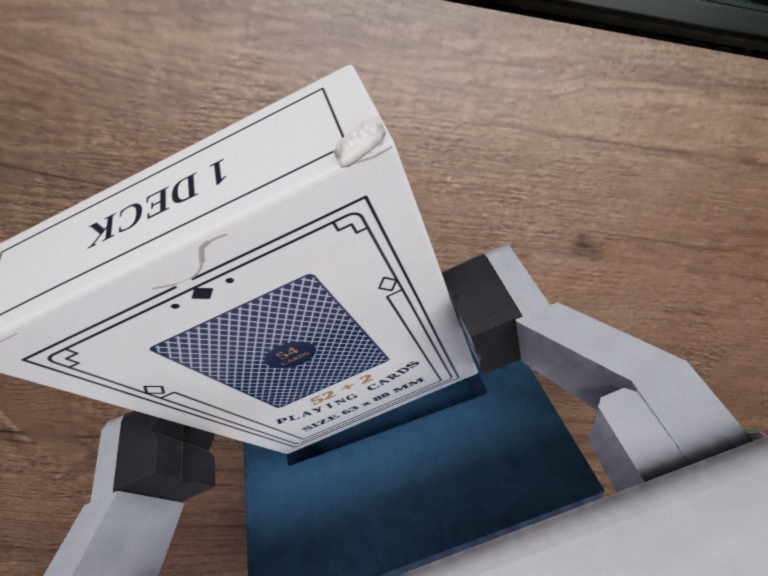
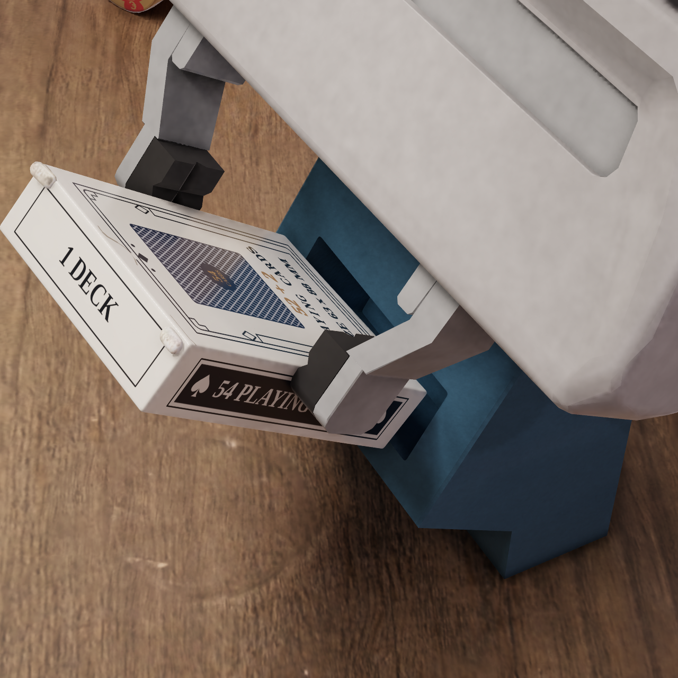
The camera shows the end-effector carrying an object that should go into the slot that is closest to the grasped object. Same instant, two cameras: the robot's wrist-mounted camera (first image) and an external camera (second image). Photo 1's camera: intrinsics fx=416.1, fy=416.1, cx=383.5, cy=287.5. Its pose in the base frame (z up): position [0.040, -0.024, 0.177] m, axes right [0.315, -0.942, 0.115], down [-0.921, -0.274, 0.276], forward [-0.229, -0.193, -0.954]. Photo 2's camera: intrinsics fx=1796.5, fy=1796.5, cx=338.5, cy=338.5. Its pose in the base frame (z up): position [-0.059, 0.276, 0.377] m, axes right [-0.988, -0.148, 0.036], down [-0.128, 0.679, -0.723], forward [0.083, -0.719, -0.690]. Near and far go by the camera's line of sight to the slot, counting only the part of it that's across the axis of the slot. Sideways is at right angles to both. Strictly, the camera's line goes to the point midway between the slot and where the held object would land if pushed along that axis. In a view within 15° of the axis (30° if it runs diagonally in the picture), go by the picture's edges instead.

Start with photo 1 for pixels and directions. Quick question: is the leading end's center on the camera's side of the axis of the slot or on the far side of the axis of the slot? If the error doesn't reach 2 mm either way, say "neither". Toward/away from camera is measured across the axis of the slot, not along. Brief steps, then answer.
Photo 1: leading end at (371, 386), slot at (379, 399)
Photo 2: leading end at (333, 339), slot at (360, 344)
Let g be the gap along the axis, d the offset away from photo 1's camera, and s the offset to the right in photo 1
s ≈ -0.4 mm
In photo 1 it looks 4.4 mm out along the axis: 0.48 g + 0.88 d = 4.4
In photo 2 it looks 7.2 mm out along the axis: 0.74 g + 0.27 d + 0.62 s = 7.2
Solving: g = 10.3 mm, d = -0.6 mm
So: neither

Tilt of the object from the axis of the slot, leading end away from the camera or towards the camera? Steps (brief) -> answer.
Leading end at (371, 386)
50 mm back along its center line: (295, 322)
If it were straight, that would be at (318, 283)
The difference has a component of 21.6 px towards the camera
At about 3.25 px/mm, that's 21.6 / 3.25 = 6.6 mm
Its rear end leans asin(6.6 / 50) = 8° that way, so its leading end points away from the camera
So: away

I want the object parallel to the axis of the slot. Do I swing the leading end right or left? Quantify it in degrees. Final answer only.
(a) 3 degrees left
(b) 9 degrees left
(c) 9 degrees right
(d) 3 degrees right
b
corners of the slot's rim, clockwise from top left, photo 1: (281, 404), (461, 338), (488, 393), (287, 466)
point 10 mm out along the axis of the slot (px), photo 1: (372, 385)
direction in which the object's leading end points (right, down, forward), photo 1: [0.30, 0.47, 0.83]
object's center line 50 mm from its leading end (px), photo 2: (207, 310)
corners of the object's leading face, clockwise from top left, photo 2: (285, 234), (429, 392), (383, 450), (244, 289)
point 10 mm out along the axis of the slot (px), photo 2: (332, 340)
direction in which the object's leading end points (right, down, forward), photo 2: [0.58, 0.13, 0.80]
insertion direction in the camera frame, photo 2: [0.74, 0.10, 0.67]
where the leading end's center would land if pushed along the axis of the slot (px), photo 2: (362, 342)
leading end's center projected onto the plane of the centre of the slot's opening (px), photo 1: (379, 401)

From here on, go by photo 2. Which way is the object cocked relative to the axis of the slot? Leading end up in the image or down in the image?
down
